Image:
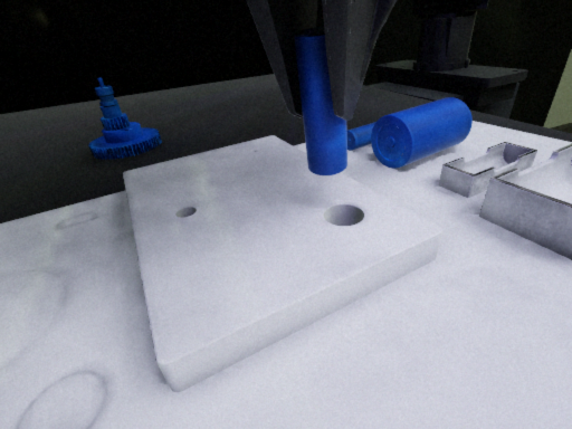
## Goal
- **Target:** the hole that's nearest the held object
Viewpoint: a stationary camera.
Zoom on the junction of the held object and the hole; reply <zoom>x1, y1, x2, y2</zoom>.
<zoom>120, 10, 430, 320</zoom>
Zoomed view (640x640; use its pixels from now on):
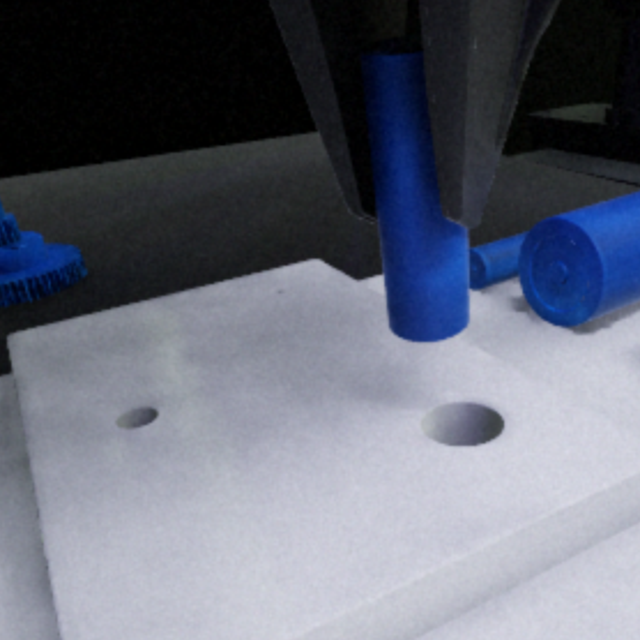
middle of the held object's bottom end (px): (428, 323)
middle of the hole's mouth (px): (461, 422)
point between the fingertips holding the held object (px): (416, 220)
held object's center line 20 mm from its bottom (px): (423, 225)
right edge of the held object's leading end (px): (469, 320)
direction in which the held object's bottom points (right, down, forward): [0.13, 0.79, 0.60]
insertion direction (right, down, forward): [0.08, 0.84, 0.53]
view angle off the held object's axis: 61°
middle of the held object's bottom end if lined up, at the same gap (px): (463, 335)
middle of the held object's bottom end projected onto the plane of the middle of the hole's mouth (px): (429, 407)

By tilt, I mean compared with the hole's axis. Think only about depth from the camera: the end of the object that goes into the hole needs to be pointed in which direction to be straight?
Toward the camera

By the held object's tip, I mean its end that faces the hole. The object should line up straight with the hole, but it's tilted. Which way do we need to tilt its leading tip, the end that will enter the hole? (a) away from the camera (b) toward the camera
b

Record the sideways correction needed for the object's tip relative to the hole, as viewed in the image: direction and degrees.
Left, 2°

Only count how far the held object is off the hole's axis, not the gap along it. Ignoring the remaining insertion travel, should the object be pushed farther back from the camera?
No.

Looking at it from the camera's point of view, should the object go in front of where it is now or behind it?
front
